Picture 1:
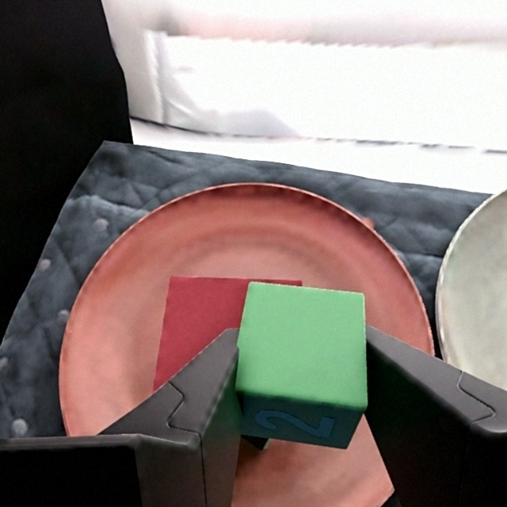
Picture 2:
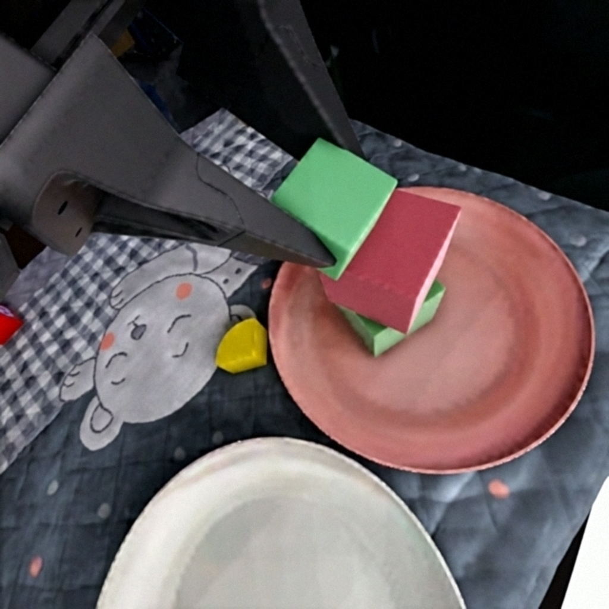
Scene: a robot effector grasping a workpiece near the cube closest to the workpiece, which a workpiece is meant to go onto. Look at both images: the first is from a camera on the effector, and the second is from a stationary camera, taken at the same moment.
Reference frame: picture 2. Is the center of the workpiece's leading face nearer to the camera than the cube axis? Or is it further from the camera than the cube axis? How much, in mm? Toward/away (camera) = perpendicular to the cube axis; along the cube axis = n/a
12 mm nearer
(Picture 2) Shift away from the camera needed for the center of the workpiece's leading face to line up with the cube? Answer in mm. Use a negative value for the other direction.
+12
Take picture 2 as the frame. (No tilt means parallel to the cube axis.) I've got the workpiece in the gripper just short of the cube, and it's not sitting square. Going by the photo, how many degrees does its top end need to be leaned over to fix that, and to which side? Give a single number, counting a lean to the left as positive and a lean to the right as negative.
14°
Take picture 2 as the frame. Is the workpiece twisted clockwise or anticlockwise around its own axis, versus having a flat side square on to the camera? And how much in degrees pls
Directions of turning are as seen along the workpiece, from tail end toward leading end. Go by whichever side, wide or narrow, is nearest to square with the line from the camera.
21° clockwise
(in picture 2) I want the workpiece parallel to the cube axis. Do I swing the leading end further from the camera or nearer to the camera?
Nearer
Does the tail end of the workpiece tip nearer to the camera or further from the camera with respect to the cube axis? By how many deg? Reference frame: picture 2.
11° nearer
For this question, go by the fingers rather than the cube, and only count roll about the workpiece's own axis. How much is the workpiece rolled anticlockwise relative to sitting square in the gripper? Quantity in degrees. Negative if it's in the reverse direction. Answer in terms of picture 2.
-10
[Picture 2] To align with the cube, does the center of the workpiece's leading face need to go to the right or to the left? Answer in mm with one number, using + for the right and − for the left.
+25
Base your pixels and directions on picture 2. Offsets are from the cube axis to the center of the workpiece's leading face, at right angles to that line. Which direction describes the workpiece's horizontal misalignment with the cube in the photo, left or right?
Left
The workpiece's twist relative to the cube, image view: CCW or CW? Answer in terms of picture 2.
CW
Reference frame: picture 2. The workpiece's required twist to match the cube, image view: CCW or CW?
CCW
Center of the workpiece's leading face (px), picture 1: (295, 389)
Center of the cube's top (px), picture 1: (229, 344)
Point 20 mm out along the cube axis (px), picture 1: (219, 331)
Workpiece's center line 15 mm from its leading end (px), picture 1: (298, 364)
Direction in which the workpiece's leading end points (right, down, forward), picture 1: [0.03, 0.66, 0.75]
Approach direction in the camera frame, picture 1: [0.08, 0.40, 0.91]
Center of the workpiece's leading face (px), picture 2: (324, 233)
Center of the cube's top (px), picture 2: (385, 231)
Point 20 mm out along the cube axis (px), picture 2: (387, 201)
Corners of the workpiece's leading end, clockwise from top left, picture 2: (314, 187), (374, 224), (336, 281), (273, 241)
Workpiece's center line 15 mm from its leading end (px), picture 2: (329, 213)
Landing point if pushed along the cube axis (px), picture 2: (332, 260)
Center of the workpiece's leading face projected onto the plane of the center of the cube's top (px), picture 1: (294, 395)
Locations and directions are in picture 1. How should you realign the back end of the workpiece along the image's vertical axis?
Tilt it down
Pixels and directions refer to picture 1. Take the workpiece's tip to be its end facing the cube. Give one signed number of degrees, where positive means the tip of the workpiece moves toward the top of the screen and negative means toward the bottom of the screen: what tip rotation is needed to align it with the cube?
18
